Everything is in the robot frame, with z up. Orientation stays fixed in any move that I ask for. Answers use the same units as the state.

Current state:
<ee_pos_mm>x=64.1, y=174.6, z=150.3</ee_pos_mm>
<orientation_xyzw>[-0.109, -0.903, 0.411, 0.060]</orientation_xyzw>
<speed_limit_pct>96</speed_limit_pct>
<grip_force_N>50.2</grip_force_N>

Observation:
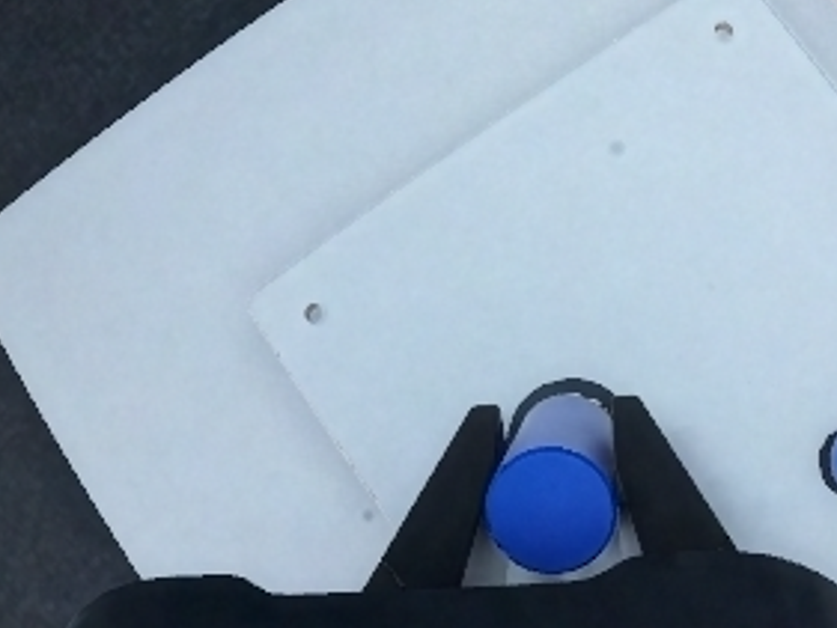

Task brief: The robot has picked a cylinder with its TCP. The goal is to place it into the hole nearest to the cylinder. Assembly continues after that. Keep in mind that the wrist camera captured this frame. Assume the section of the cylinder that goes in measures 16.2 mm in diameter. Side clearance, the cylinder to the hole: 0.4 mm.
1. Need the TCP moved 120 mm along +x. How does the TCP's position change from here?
x=120.0, y=0.0, z=0.0
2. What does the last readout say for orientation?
[-0.109, -0.903, 0.411, 0.060]
